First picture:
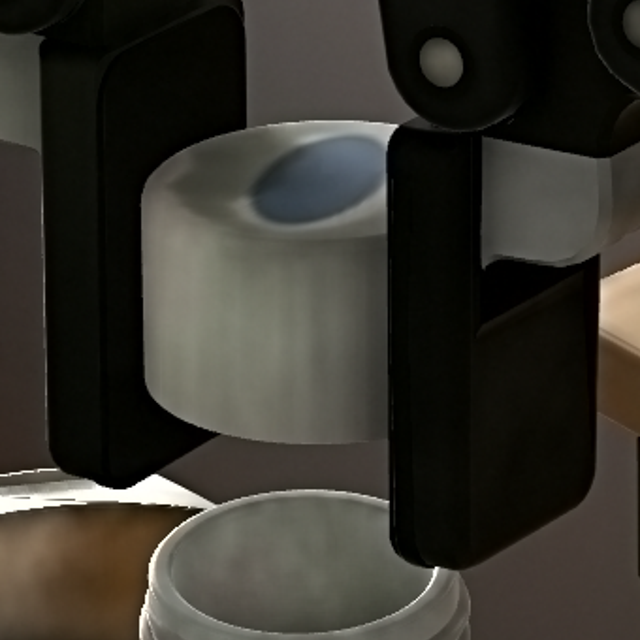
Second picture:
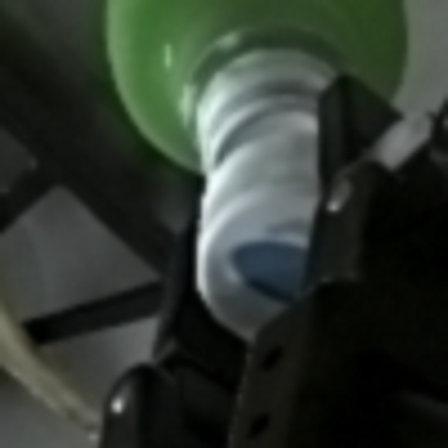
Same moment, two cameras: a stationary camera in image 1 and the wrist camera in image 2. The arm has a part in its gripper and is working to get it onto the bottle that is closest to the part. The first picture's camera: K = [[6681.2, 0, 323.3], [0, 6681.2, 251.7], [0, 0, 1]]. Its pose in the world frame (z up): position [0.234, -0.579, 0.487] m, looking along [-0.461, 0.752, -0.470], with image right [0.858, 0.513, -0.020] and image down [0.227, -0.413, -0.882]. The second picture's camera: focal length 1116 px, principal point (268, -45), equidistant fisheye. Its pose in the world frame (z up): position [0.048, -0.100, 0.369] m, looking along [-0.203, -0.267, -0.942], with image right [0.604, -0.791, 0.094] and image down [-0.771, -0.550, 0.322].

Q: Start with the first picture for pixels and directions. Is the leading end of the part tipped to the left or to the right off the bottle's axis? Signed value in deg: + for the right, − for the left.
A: 0
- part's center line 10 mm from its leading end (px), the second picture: (298, 250)
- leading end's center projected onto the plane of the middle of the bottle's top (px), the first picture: (332, 561)
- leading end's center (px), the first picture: (327, 373)
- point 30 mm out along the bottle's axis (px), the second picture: (306, 271)
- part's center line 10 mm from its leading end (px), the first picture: (324, 259)
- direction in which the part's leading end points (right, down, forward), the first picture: [0.03, 0.93, 0.37]
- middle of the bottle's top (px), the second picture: (285, 171)
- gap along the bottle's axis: 17.9 mm
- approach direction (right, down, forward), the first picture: [0.02, 0.88, 0.47]
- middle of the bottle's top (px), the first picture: (303, 562)
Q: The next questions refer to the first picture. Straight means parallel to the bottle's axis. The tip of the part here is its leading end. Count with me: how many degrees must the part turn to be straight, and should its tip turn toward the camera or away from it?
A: 7 degrees, away from the camera.
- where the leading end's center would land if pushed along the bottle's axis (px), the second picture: (286, 159)
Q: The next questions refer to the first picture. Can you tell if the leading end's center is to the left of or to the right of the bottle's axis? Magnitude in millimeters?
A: 2.4 mm right
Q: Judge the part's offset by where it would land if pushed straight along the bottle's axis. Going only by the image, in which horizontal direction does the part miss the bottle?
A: Rightward
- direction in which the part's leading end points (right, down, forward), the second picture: [0.02, -0.32, 0.95]
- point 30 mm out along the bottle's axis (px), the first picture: (295, 244)
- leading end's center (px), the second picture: (298, 214)
